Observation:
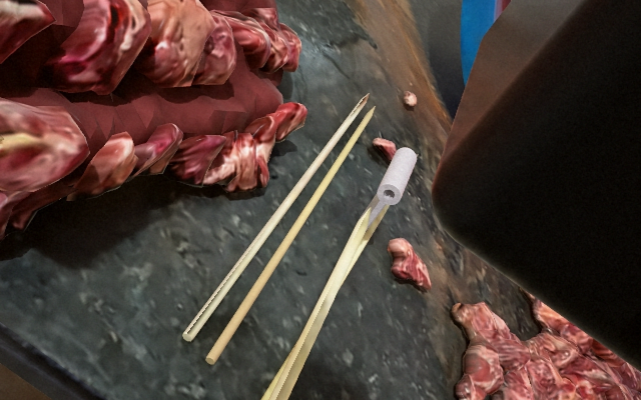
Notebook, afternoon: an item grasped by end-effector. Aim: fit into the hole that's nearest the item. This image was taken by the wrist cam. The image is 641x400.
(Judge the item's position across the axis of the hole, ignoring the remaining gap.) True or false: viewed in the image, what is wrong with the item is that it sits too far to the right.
False
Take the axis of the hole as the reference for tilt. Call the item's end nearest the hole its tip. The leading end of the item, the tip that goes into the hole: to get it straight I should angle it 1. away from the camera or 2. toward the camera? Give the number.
2
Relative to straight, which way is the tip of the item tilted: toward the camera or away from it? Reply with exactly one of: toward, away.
away
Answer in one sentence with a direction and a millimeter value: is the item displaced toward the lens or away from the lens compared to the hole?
It is displaced 2 mm toward the lens.
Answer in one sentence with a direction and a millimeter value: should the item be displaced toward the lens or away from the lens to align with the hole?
It should be displaced 2 mm away from the lens.
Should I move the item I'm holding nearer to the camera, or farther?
I should move it farther.
